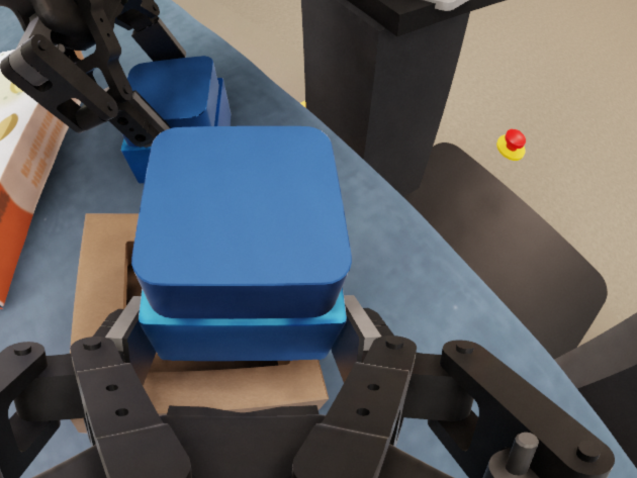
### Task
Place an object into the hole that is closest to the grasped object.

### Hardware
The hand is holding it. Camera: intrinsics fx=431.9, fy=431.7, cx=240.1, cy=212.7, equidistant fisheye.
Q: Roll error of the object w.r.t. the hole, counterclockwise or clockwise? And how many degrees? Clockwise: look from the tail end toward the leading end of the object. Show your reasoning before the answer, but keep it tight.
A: Across its leading end, its midline runs from (165, 285) to (320, 284)
Matched to the hole, that would run from (165, 294) to (318, 275)
So it's rolled about 8° clockwise
=> 8 degrees clockwise
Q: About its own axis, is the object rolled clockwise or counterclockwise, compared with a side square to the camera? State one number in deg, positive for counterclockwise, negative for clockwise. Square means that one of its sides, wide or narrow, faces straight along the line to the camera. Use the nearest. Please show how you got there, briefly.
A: Across its leading end, its midline runs from (165, 285) to (320, 284)
Square to the camera, that would run from (165, 286) to (320, 283)
So it's rolled about 1° clockwise
=> -1
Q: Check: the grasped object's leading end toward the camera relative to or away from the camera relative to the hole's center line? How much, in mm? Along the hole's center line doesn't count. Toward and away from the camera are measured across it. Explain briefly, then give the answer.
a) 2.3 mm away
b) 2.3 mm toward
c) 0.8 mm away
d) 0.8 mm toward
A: Leading end at (242, 286), hole at (201, 299)
Gap along the axis ≈ 12.1 mm
Pushed straight in, it lands at (238, 302)
Its miss has a component of 4.4 px away from the camera
Scale that way ≈ 1.94 px/mm
Offset = 4.4 / 1.94 = 2.3 mm
=> a
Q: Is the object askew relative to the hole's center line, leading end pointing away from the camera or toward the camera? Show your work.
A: Leading end at (242, 286)
50 mm back along its center line: (241, 212)
If it were straight, that would be at (266, 195)
The difference has a component of 19.2 px toward the camera
At about 2.15 px/mm, that's 19.2 / 2.15 = 8.9 mm
Its tail end leans asin(8.9 / 50) = 10° that way, so its leading end points away from the camera
=> away
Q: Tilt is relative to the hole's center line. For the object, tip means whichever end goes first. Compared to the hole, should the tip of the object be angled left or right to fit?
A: Left.
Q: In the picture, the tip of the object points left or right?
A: right
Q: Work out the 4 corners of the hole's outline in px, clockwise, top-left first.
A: (125, 241), (263, 240), (291, 364), (122, 372)
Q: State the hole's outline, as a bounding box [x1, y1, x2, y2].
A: [122, 240, 291, 372]
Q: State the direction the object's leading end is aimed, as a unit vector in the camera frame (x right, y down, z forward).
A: [0.01, 0.59, 0.81]
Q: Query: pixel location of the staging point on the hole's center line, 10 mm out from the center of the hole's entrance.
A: (203, 285)
